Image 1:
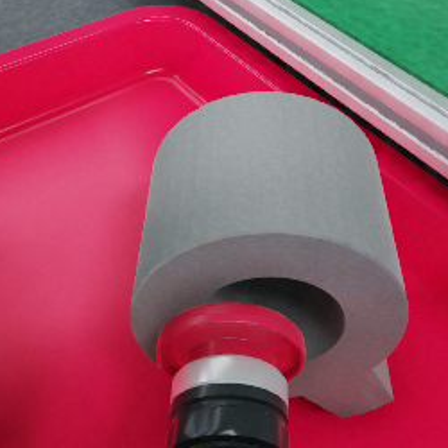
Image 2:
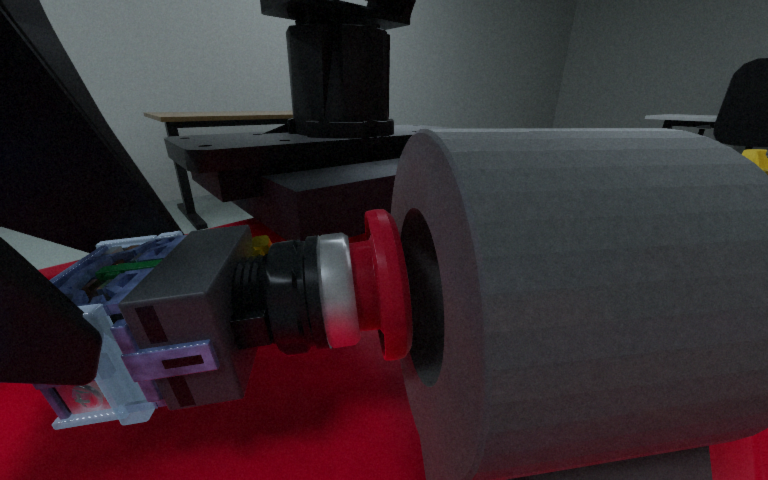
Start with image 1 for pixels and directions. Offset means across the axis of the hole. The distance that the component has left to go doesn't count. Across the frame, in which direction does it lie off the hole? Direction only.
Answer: left

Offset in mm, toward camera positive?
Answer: -1.7 mm

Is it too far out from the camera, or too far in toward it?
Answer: Too far out from the camera, 1.7 mm.

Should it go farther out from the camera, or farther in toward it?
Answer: Farther in toward the camera, 1.7 mm.

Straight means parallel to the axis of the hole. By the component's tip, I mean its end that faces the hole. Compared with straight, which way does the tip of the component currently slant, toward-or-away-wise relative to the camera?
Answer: Toward the camera

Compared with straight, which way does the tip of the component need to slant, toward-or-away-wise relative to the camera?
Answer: Away from the camera
